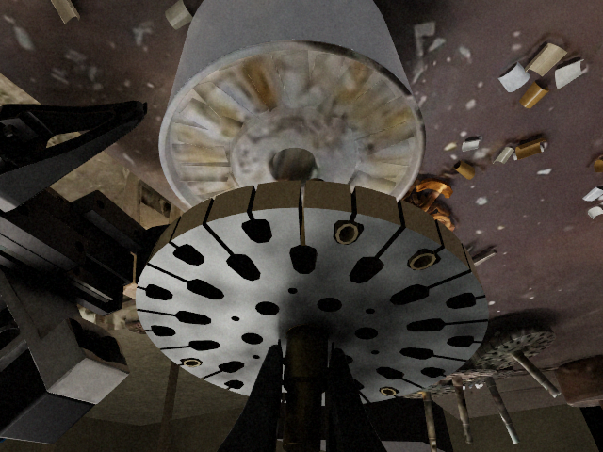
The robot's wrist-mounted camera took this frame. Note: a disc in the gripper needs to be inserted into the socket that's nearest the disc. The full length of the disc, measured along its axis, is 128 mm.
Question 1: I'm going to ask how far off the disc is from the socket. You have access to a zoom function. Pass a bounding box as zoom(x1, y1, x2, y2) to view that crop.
zoom(210, 100, 370, 260)
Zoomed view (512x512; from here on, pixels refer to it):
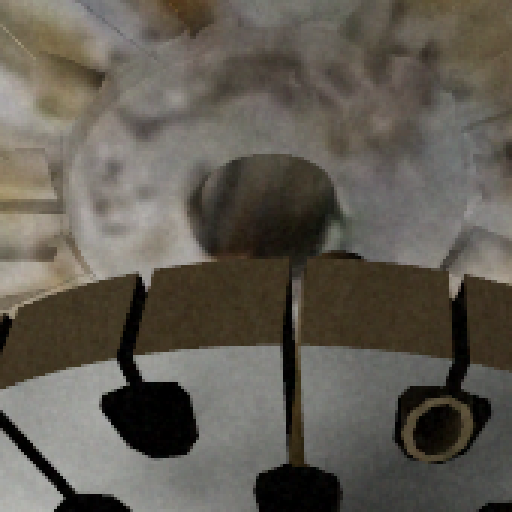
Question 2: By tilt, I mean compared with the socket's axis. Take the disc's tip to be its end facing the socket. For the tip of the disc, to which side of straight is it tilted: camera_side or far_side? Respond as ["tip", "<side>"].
["tip", "far_side"]
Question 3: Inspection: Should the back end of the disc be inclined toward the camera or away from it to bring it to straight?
The back end should be inclined 9° away from the camera.
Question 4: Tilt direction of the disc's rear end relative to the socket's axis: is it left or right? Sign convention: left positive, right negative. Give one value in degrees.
+6
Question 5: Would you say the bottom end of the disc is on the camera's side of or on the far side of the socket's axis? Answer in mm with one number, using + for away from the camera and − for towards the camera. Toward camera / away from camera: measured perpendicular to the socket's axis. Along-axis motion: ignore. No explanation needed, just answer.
+14.3
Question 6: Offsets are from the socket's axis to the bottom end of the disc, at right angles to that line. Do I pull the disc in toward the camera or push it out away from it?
Pull it in toward the camera, 14.3 mm.
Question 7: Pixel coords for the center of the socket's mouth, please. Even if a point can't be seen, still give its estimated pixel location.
[268, 215]
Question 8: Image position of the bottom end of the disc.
[339, 281]
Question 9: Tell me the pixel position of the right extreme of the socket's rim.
[346, 209]
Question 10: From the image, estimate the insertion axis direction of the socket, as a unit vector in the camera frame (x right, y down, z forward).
[-0.05, -0.79, 0.61]
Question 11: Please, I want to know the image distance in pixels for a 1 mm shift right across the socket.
6.2
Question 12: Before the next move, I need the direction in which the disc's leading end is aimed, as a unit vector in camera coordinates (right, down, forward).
[0.06, -0.68, 0.73]
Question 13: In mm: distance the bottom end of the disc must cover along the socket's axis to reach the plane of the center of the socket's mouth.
2.2 mm
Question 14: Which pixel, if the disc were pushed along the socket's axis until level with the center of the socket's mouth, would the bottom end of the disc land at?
[338, 271]
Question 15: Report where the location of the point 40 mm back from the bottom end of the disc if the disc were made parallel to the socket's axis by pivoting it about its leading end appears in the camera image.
[358, 476]
